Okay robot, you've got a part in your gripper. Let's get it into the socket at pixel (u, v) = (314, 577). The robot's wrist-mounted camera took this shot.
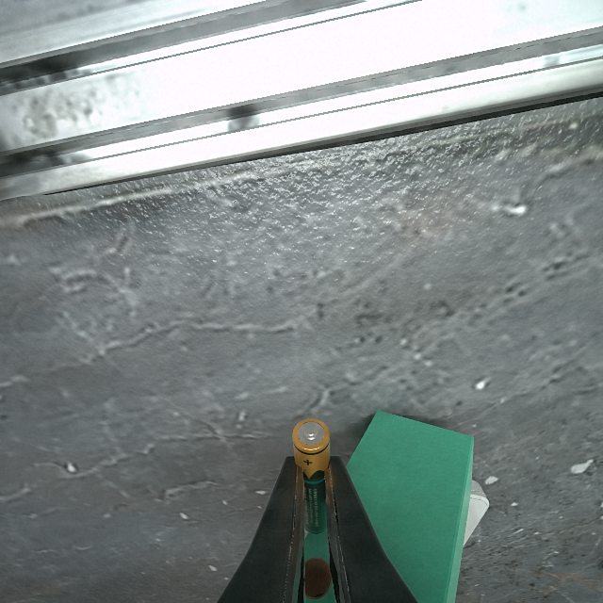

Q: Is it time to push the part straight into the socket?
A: No. Swing the part's back end 4 degrees left and 10 degrees to the far side, pivoting on its leading end. Shift the part 4.2 mm left and 6.6 mm to the near side. Then guide it straight in.
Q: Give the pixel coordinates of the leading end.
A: [315, 518]
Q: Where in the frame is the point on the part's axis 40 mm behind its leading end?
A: [311, 441]
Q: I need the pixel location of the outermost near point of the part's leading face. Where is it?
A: [319, 535]
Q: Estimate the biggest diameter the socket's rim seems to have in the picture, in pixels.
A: 39 px
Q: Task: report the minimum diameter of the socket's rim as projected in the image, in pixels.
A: 32 px
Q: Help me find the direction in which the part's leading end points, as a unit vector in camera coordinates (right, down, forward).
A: [0.05, 0.88, 0.48]
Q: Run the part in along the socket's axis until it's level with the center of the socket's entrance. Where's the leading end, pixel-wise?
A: [322, 552]
